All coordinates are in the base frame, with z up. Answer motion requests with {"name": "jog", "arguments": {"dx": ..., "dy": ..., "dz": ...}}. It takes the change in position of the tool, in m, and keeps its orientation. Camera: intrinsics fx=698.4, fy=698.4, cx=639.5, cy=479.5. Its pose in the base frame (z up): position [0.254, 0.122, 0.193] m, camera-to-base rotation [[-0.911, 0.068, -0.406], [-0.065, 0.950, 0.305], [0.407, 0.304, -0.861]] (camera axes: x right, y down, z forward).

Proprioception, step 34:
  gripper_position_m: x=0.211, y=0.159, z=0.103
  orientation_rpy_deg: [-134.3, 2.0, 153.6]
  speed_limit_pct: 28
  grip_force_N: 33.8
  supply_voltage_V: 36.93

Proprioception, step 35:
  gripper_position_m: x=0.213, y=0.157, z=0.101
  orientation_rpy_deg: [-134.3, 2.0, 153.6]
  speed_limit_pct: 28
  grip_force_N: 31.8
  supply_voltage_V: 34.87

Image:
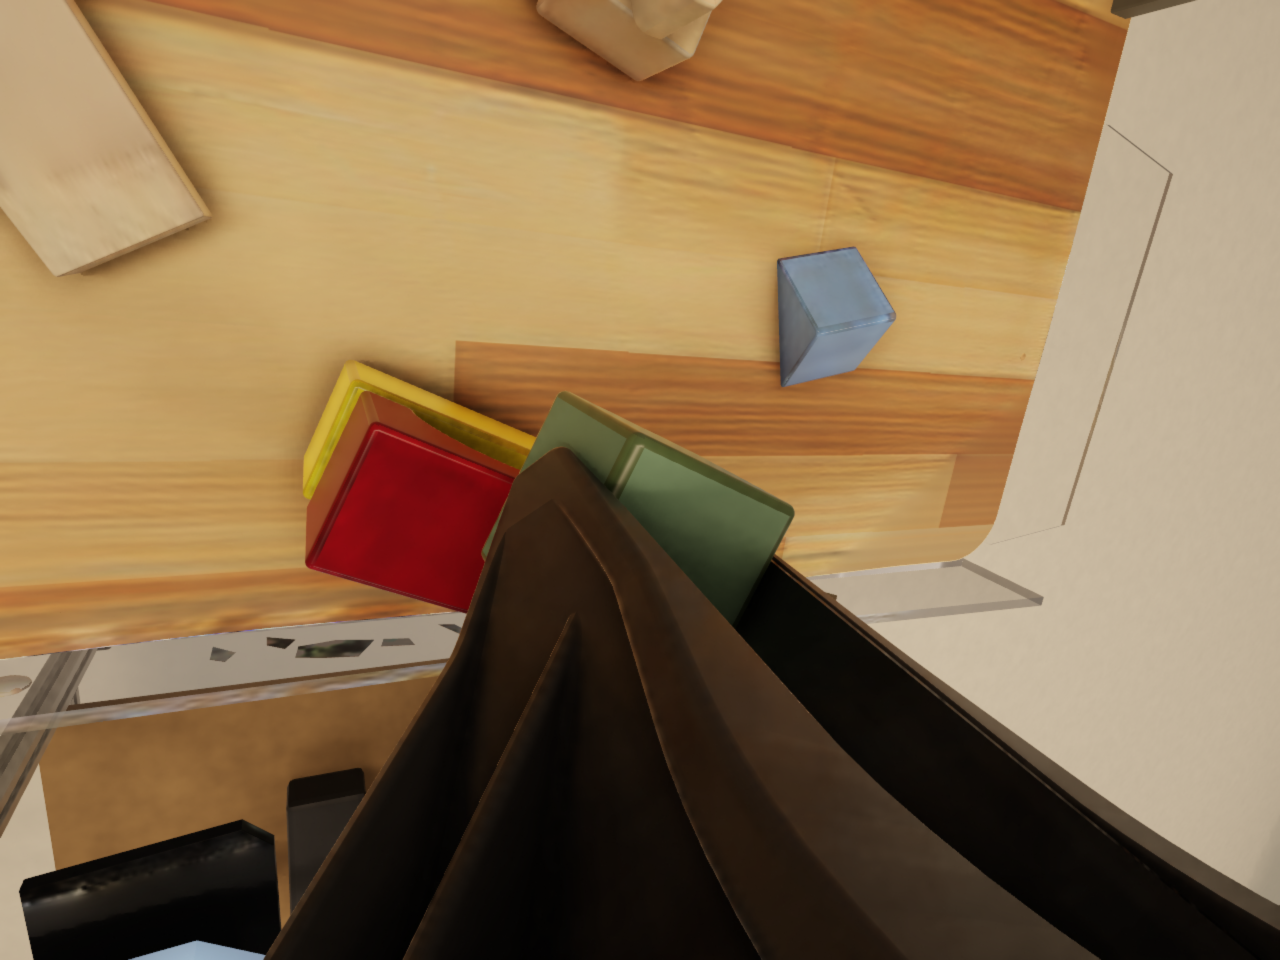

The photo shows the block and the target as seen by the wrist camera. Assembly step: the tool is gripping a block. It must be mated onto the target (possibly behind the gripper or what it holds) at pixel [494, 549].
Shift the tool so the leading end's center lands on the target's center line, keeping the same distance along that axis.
{"name": "jog", "arguments": {"dx": 0.011, "dy": 0.017, "dz": 0.000}}
